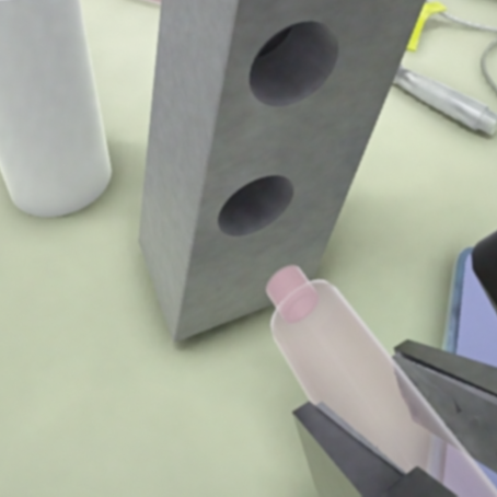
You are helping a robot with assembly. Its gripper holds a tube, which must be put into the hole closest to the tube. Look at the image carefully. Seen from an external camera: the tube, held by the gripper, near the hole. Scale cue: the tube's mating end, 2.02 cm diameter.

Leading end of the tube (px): (283, 280)
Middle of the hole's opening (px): (257, 206)
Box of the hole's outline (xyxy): [217, 175, 293, 236]
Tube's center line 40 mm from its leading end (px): (377, 417)
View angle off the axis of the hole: 57.3°
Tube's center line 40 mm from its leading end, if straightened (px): (368, 432)
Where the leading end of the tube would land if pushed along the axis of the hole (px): (256, 231)

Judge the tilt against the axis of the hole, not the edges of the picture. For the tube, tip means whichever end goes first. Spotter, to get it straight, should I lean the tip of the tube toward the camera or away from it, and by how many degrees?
Toward the camera, 7.3°

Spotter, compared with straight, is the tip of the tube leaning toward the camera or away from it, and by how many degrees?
Away from the camera, 7.3°

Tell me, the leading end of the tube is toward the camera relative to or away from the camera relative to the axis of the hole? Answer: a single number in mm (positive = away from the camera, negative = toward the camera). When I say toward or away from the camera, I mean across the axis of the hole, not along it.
11.2

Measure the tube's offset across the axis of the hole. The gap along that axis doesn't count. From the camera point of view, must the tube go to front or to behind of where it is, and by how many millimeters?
To front, 11.2 mm

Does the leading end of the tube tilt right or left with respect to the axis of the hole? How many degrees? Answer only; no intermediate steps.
Left, 4.6°

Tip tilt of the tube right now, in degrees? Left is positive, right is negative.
+4.6°
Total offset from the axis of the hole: 11.9 mm
